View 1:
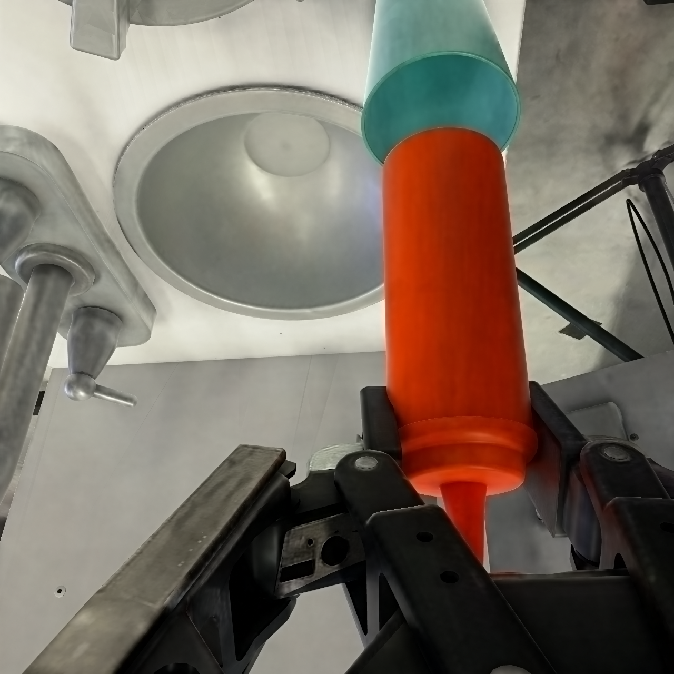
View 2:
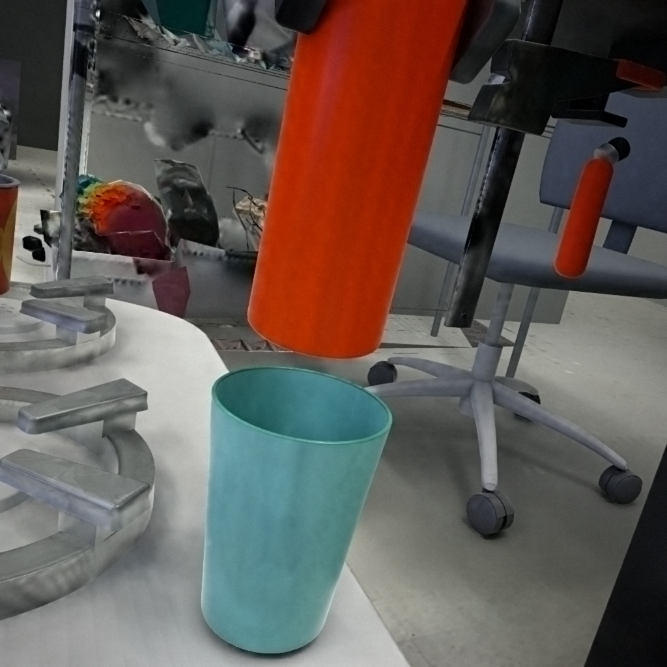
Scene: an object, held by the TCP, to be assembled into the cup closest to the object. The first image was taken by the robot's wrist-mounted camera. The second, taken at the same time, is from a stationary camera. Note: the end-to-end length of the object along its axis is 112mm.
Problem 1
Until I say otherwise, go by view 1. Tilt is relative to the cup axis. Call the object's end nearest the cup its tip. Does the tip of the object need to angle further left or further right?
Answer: Further left

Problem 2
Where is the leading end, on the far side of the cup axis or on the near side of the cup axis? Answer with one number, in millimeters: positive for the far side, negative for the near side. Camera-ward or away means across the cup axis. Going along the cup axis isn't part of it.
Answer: 0

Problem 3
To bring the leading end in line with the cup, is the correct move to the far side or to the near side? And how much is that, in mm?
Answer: 0 mm

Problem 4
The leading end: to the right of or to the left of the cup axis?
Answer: left

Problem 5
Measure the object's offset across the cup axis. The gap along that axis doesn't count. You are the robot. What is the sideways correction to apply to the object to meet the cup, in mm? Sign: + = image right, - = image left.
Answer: +1 mm

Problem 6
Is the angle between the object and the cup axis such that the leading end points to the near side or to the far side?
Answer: near side

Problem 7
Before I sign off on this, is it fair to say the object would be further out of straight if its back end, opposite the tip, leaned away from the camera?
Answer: Yes
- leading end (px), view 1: [441, 168]
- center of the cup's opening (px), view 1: [439, 123]
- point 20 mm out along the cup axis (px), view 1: [444, 168]
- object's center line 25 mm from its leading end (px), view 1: [446, 239]
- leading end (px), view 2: [313, 329]
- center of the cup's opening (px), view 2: [303, 400]
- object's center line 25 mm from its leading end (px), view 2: [334, 236]
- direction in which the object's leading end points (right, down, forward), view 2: [-0.21, 0.90, 0.38]
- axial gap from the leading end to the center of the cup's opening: 20 mm
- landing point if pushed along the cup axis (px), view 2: [300, 400]
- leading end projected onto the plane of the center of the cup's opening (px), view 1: [437, 124]
